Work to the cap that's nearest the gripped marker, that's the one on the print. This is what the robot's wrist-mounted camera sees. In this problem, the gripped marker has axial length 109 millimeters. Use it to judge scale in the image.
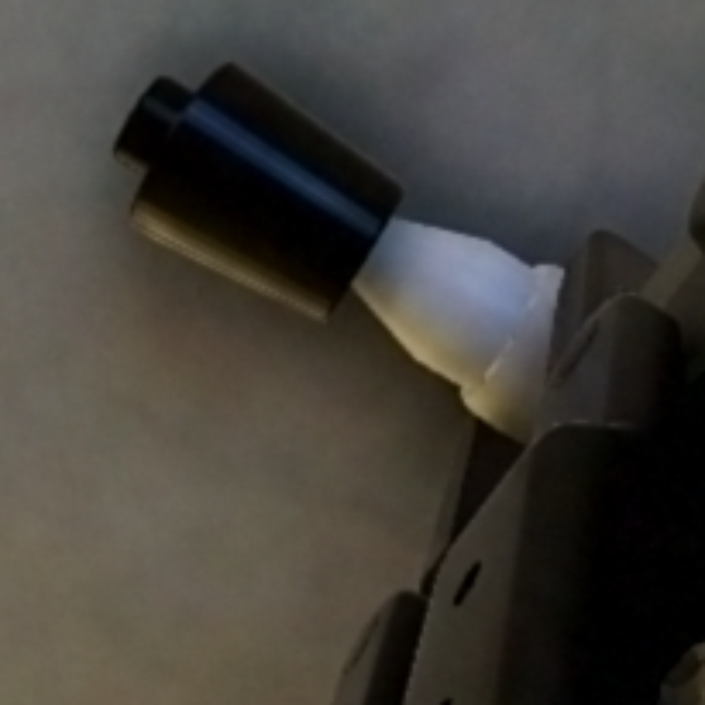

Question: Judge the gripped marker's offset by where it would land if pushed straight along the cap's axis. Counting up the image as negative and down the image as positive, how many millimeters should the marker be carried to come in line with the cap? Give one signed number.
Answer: +0.7 mm
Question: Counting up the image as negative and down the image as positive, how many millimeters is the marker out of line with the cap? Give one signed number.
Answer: -0.7 mm
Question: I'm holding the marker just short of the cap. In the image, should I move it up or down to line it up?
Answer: down
